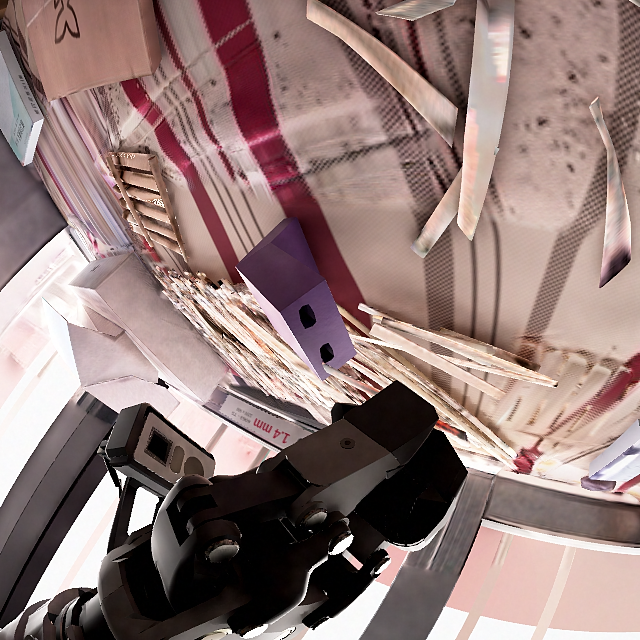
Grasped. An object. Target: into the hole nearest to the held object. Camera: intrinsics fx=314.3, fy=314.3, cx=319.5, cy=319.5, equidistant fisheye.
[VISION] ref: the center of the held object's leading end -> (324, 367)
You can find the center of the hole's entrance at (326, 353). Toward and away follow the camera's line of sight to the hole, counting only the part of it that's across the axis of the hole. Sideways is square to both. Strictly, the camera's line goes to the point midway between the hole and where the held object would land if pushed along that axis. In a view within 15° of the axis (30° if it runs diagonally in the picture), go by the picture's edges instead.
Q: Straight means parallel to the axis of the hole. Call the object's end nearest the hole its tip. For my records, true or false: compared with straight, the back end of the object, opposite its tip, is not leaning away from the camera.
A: True
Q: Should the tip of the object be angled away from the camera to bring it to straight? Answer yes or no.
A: no
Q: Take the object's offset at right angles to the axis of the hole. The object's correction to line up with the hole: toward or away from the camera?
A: Toward
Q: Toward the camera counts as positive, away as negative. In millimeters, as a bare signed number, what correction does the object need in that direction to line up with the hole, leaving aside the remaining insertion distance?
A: 5.3
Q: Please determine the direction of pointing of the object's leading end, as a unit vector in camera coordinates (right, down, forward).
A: [-0.64, -0.23, 0.74]
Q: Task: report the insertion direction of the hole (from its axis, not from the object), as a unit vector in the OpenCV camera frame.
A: [-0.52, -0.46, 0.72]
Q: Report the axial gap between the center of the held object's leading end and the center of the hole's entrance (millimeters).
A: 0.8
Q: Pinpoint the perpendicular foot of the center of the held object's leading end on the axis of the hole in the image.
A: (327, 354)
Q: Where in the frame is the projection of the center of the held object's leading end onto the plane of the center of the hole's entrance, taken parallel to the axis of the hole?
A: (324, 366)
